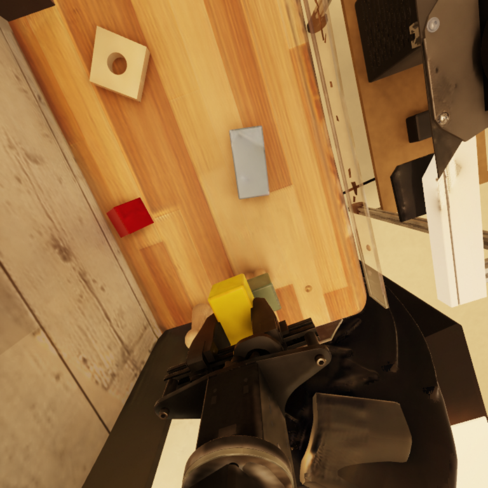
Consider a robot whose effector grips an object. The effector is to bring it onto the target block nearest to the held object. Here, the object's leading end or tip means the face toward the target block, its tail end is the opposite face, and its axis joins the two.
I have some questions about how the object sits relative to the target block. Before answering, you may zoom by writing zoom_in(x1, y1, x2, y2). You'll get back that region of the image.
zoom_in(180, 230, 330, 380)
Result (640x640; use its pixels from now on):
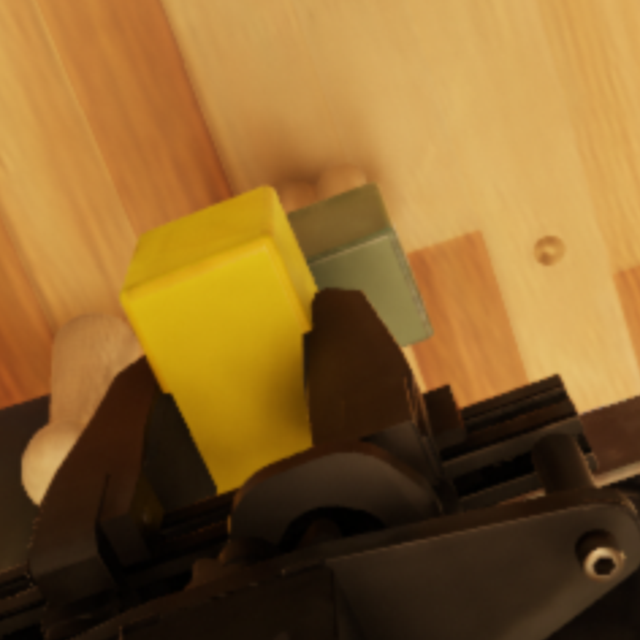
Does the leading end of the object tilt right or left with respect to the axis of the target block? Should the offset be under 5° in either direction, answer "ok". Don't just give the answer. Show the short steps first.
Leading end at [262, 337]
20 mm back along its center line: [261, 389]
If it were straight, that would be at [264, 394]
The difference has a component of 2.8 px left
At about 5.48 px/mm, that's 2.8 / 5.48 = 0.5 mm
Its tail end leans asin(0.5 / 20) = 1° that way, so its leading end points right
Final answer: ok
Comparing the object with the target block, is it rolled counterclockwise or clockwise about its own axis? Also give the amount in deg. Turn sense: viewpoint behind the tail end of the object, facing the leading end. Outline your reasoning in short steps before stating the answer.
Across its leading end, its midline runs from [197, 362] to [328, 312]
Matched to the target block, that would run from [196, 361] to [329, 314]
So it's rolled about 1° counterclockwise
Final answer: counterclockwise, 1°
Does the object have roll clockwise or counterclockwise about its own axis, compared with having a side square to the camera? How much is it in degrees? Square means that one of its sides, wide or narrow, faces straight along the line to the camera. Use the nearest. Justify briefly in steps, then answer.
Across its leading end, its midline runs from [197, 362] to [328, 312]
Square to the camera, that would run from [191, 336] to [333, 339]
So it's rolled about 24° counterclockwise
Final answer: counterclockwise, 24°
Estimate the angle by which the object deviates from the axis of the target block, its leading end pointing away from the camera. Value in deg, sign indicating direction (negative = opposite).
3
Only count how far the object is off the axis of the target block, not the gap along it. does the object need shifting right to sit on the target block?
yes
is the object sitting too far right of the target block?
no
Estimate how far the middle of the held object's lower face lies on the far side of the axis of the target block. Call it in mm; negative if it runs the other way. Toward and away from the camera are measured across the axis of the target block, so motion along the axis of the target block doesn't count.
-4.0
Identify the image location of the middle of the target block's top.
[352, 307]
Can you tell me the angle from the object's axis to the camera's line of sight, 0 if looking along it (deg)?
27°
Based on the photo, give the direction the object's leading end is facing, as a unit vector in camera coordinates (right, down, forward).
[0.00, -0.21, 0.98]
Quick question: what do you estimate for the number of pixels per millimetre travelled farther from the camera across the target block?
4.2
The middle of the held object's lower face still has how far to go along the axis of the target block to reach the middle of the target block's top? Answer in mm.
14.9 mm
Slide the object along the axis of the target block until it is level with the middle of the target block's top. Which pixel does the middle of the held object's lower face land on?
[261, 302]
